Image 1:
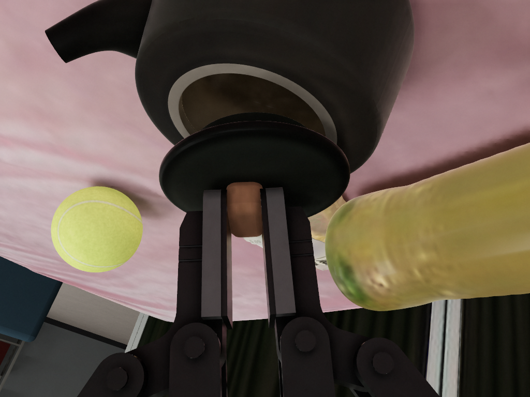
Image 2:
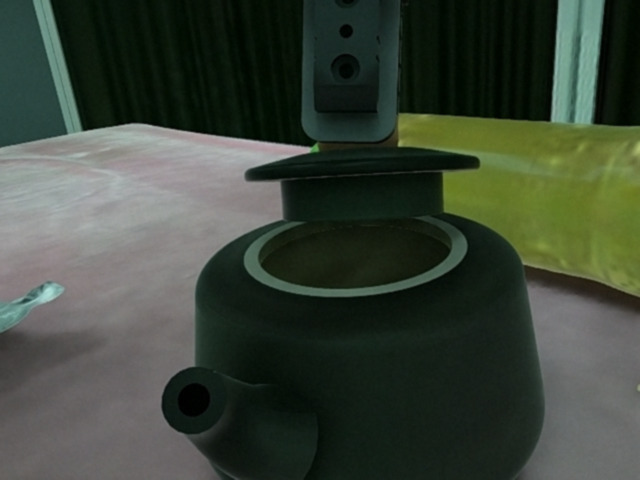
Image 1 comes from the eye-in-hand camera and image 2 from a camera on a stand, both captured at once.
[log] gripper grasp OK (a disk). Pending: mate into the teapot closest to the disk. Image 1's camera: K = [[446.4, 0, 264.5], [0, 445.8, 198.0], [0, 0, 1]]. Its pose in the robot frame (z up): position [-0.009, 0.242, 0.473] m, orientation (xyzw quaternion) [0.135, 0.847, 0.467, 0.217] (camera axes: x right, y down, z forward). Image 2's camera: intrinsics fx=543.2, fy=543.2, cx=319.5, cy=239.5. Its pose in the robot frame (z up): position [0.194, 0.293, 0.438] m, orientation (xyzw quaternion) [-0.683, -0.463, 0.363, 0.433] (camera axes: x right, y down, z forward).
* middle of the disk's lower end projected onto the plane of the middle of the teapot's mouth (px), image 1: x=259, y=136
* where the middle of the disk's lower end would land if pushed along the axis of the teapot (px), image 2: x=364, y=240
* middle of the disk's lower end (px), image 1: x=254, y=152
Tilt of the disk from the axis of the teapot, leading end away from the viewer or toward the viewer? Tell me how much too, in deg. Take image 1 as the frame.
3 degrees away
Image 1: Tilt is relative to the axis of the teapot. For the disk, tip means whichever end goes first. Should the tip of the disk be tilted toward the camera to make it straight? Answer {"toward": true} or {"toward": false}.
{"toward": true}
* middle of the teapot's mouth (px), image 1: x=250, y=130
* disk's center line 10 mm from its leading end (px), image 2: x=360, y=177
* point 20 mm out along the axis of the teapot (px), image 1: x=234, y=179
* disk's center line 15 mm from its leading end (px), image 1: x=255, y=191
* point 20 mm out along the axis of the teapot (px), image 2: x=347, y=171
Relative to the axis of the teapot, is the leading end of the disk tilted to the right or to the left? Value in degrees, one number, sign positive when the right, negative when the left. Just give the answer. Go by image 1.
-15
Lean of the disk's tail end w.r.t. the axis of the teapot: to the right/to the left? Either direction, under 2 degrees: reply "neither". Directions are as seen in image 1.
right
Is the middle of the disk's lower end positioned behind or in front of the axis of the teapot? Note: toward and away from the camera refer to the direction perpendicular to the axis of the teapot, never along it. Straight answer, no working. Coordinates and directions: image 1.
behind
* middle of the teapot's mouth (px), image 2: x=353, y=244
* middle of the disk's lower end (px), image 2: x=362, y=215
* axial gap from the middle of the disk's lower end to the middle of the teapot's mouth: 7.0 mm
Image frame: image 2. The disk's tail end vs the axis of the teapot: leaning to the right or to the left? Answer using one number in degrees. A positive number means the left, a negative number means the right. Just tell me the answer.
-2
